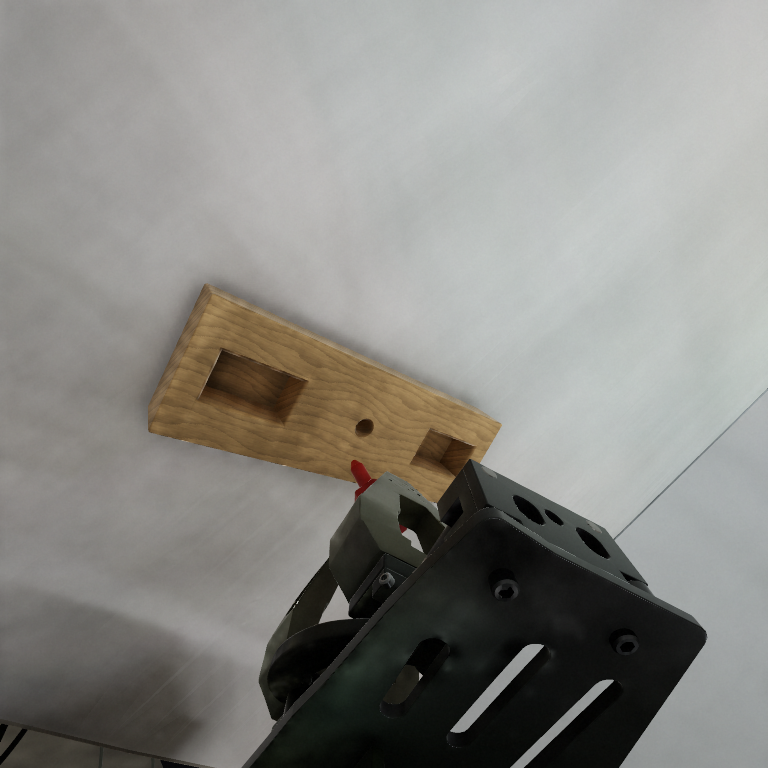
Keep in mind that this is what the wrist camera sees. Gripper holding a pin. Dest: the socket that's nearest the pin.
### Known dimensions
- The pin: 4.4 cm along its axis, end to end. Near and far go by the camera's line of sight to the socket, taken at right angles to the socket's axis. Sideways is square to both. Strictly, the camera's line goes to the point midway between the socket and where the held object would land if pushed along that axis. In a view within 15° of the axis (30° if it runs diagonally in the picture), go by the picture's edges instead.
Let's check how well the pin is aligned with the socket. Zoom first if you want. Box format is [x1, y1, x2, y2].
[290, 410, 390, 510]
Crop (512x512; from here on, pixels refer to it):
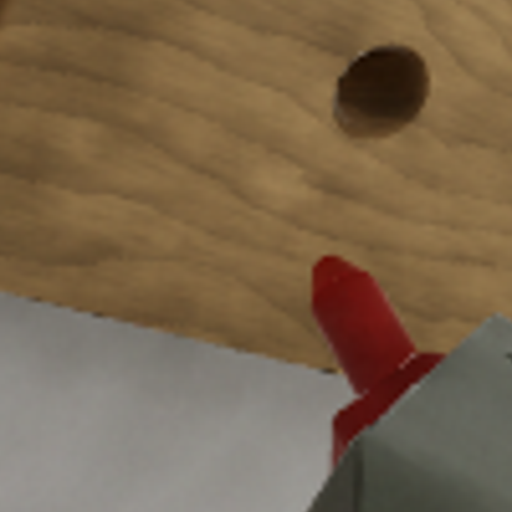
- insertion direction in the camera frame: [-0.45, -0.36, 0.82]
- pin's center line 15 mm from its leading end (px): (385, 370)
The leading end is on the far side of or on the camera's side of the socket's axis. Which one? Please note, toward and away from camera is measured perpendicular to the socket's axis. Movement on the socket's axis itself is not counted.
far side
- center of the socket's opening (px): (381, 92)
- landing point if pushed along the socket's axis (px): (275, 200)
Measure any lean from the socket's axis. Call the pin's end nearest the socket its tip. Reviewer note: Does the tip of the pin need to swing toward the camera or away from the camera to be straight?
The tip needs to swing 6° away from the camera.
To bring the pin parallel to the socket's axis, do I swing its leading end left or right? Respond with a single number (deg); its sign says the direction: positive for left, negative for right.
+6
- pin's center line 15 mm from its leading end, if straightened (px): (390, 349)
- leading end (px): (326, 266)
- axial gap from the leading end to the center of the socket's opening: 13.1 mm
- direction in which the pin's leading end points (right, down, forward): [-0.42, -0.50, 0.76]
